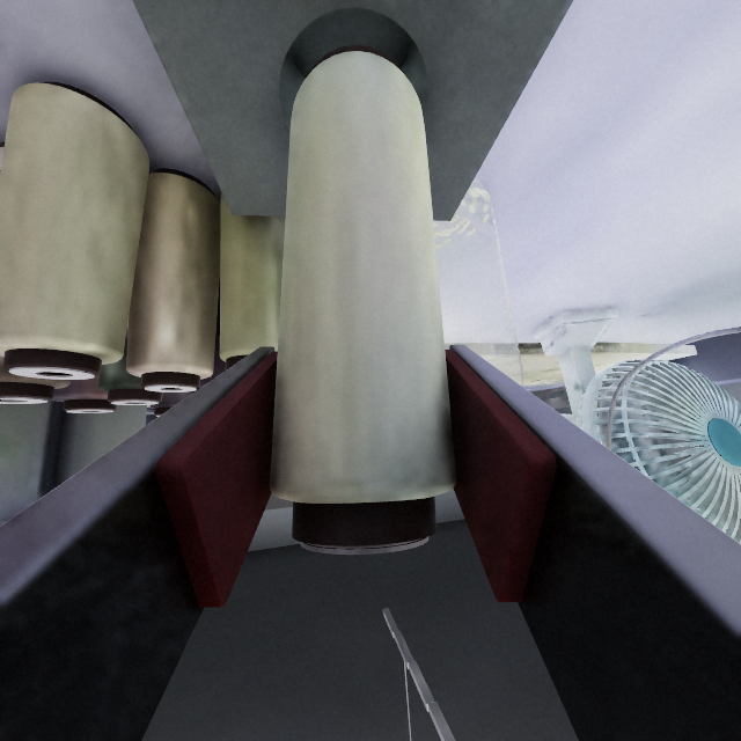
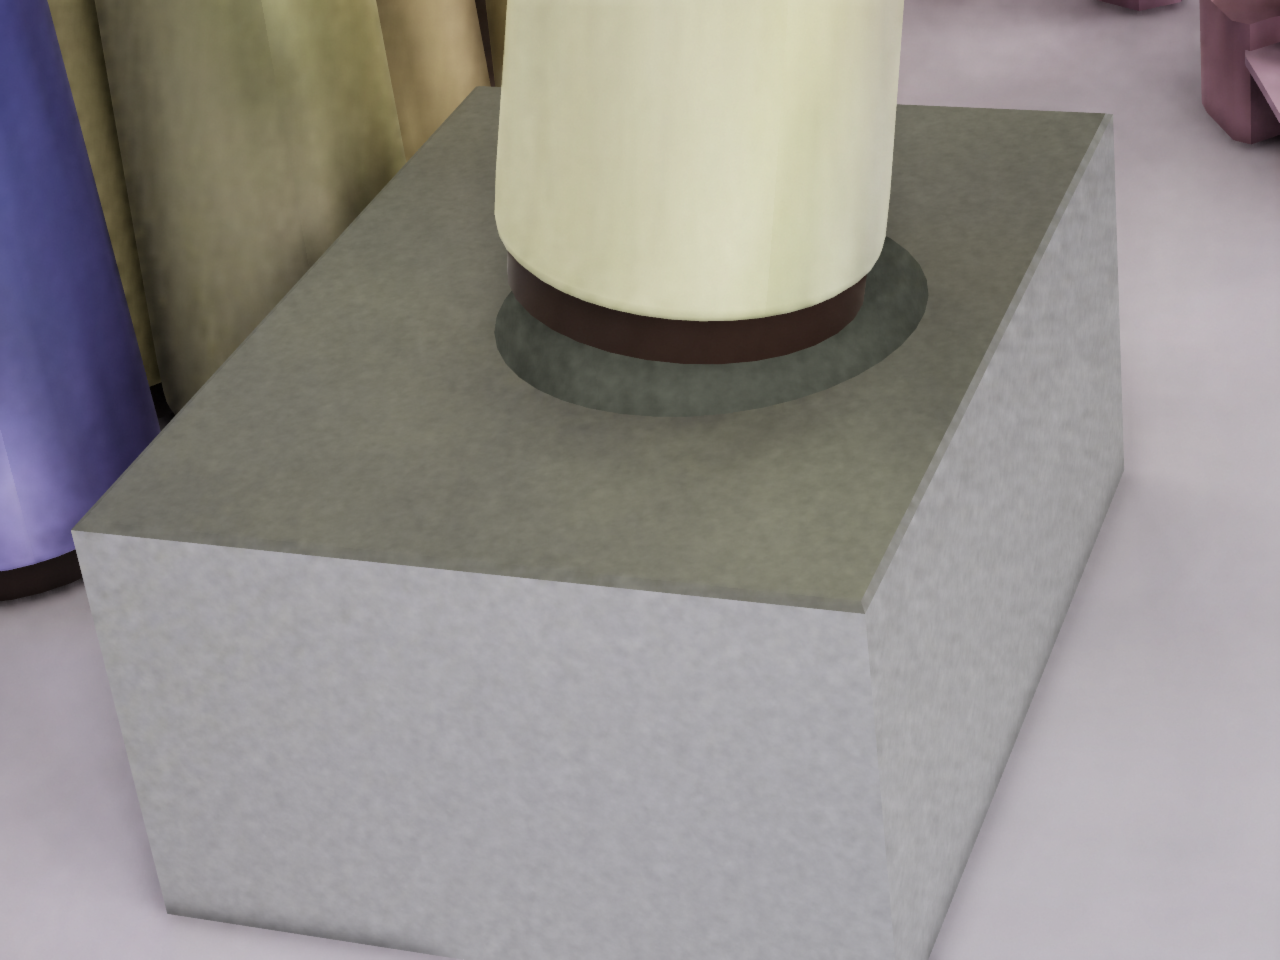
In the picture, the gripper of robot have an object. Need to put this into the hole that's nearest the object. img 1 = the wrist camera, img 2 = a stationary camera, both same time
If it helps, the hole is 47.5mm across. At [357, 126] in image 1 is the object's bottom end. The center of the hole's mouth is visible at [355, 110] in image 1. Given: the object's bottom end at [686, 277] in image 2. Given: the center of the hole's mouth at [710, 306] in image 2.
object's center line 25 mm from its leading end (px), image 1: [359, 180]
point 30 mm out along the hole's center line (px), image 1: [360, 188]
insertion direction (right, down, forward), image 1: [-0.07, -0.98, 0.19]
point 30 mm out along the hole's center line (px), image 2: [681, 52]
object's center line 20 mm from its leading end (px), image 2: [697, 107]
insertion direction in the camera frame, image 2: [0.11, 0.85, 0.52]
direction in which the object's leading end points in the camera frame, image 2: [-0.05, 0.85, 0.52]
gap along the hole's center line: 0.39 cm
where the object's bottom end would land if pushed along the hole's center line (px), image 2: [689, 308]
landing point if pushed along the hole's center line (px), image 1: [357, 117]
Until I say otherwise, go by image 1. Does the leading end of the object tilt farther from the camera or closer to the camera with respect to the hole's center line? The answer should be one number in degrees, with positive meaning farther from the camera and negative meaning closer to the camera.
+9
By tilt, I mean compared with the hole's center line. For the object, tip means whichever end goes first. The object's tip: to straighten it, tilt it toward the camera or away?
Toward, by 9°.
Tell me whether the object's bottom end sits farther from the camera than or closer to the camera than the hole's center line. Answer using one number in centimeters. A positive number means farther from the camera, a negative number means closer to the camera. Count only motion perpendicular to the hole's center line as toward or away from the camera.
+0.22
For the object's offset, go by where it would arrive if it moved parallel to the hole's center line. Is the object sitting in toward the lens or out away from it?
out
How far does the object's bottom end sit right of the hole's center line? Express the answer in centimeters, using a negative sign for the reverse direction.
+0.05
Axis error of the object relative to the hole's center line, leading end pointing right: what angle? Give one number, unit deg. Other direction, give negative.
+2
